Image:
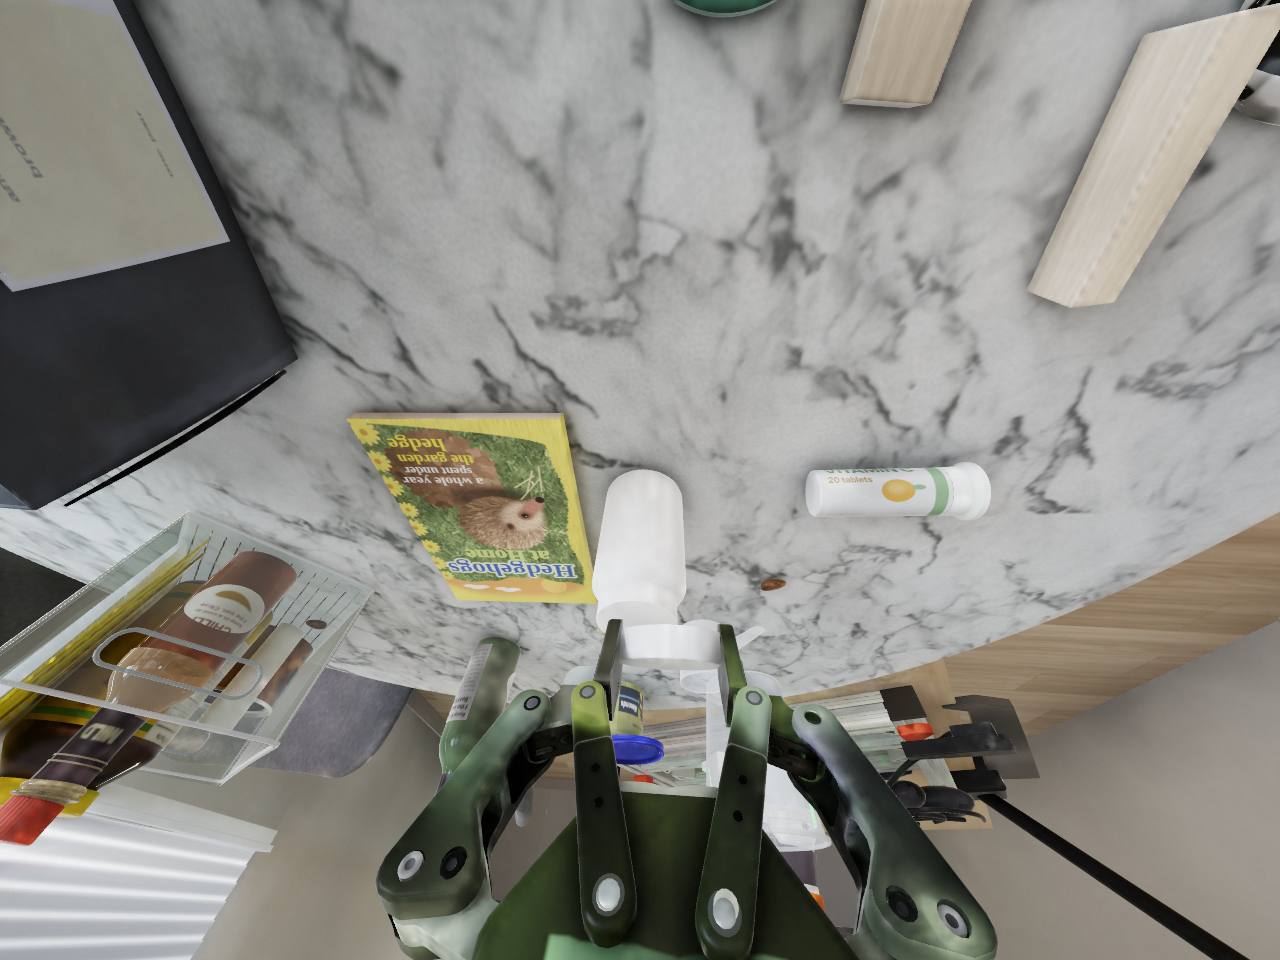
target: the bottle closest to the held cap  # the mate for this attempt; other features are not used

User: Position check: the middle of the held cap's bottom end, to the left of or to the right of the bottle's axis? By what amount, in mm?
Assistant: Right, 16.6 mm
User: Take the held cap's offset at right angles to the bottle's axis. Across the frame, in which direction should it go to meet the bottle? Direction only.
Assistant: left
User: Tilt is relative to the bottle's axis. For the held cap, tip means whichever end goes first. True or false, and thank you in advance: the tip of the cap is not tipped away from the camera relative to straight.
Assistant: True
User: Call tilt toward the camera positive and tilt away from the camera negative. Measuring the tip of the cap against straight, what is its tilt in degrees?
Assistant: +18°
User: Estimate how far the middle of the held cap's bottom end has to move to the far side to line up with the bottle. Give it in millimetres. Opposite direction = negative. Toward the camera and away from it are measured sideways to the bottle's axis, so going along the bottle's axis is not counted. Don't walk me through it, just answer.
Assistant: +8.6
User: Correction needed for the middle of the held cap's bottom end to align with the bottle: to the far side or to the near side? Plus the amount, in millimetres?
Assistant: Far side, 8.6 mm
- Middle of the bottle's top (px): (636, 623)
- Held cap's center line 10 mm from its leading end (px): (670, 657)
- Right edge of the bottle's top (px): (677, 625)
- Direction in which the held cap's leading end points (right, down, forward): [0.05, -0.85, 0.52]
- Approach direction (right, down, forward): [0.05, -0.65, 0.76]
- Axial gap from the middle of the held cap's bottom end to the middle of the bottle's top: 9.5 mm
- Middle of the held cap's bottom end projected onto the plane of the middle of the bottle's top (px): (670, 615)
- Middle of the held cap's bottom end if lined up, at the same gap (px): (635, 641)
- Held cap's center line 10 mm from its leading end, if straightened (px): (670, 655)
